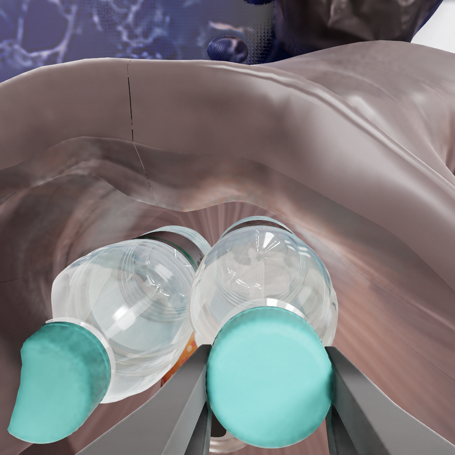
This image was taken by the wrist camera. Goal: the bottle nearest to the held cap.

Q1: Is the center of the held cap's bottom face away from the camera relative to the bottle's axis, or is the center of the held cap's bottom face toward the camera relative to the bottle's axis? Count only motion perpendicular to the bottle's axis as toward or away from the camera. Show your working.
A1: Leading end at [267, 363], bottle at [265, 349]
Gap along the axis ≈ 15.2 mm
Pushed straight on, it lands at [265, 343]
Its miss has a component of 6.3 px toward the camera
Scale that way ≈ 3.16 px/mm
Offset = 6.3 / 3.16 = 2.0 mm
So: Toward
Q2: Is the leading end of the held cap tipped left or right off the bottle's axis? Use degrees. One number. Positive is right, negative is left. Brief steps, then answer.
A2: Leading end at [267, 363]
10 mm back along its center line: [268, 376]
If it were straight, that would be at [268, 379]
The difference has a component of 0.1 px left
At about 4.05 px/mm, that's 0.1 / 4.05 = 0.0 mm
Its back end leans asin(0.0 / 10) = 0° that way
So: 0
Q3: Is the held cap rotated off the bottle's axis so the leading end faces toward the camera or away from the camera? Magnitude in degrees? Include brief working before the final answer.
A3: Leading end at [267, 363]
10 mm back along its center line: [268, 376]
If it were straight, that would be at [268, 379]
The difference has a component of 3.4 px toward the camera
At about 3.92 px/mm, that's 3.4 / 3.92 = 0.9 mm
Its back end leans asin(0.9 / 10) = 5° that way, so its leading end points away from the camera
So: Away, 5°
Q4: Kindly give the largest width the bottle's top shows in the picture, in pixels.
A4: 104 px
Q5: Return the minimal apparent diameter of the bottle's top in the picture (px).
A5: 99 px
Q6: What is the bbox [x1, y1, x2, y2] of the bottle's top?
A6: [213, 298, 318, 399]
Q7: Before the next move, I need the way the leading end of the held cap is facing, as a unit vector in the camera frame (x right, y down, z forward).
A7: [0.07, 0.01, 1.00]
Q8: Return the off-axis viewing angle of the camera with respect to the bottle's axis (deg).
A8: 21°
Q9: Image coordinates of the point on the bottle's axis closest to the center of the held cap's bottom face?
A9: [267, 370]
